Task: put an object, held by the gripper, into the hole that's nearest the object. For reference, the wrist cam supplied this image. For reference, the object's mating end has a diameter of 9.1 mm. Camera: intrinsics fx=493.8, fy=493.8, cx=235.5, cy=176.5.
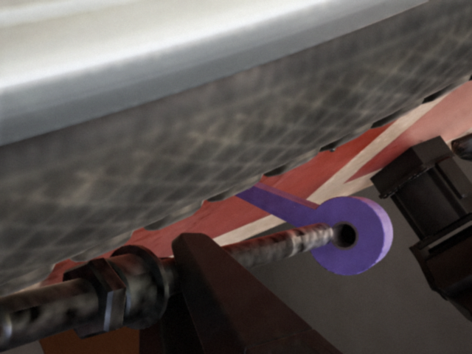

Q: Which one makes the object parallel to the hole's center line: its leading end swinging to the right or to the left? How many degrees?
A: left, 8 deg
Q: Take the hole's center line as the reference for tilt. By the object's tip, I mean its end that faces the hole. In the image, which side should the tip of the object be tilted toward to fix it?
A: Left
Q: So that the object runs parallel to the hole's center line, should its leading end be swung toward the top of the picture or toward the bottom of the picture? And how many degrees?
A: down, 3 deg
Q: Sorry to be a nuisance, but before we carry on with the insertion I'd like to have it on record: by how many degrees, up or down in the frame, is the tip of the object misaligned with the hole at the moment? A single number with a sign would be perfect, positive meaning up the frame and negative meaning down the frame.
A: +3°
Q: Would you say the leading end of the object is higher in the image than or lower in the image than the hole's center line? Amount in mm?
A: higher, 1.9 mm
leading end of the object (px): (323, 233)
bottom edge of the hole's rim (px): (344, 247)
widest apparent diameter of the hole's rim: 24 px
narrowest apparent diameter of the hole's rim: 23 px
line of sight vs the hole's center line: 13 deg
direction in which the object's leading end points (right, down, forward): [0.54, -0.01, 0.84]
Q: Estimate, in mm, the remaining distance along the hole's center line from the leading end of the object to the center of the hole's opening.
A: Unclear when looking along the axis: roughly 0 to 19 mm. A side view would settle it.
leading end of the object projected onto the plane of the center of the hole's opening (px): (333, 231)
